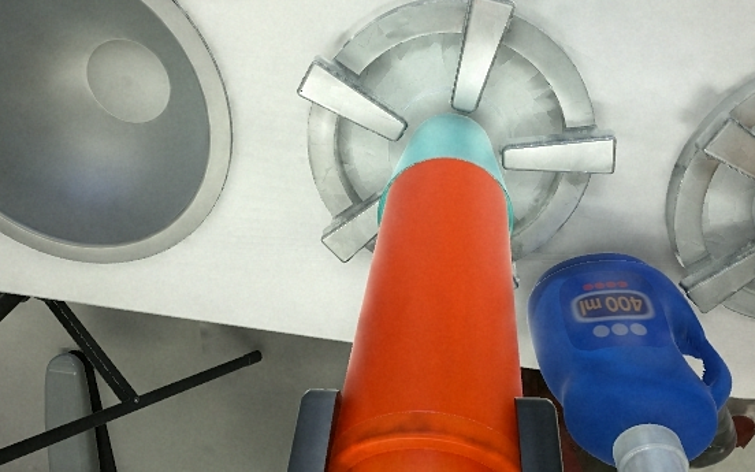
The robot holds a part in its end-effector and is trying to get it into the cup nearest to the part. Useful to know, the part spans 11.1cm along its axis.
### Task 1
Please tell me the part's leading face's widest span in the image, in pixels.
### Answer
121

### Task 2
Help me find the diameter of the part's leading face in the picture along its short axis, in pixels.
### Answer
99

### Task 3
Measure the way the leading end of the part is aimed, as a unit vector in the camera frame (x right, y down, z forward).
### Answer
[0.08, -0.56, 0.83]

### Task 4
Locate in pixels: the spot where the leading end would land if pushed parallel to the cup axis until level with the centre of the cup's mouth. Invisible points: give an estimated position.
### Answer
(449, 165)

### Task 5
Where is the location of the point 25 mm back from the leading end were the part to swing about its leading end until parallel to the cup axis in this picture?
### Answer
(443, 253)

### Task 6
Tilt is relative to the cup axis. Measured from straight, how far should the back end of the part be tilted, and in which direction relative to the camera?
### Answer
9.0°, toward the camera

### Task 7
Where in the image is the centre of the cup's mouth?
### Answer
(445, 220)

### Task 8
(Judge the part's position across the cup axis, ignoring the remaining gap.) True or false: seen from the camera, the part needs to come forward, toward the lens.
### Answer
False

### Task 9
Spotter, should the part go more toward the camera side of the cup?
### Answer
No

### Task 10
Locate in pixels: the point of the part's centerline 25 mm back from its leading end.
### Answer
(441, 266)

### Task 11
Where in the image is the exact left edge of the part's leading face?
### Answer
(385, 204)
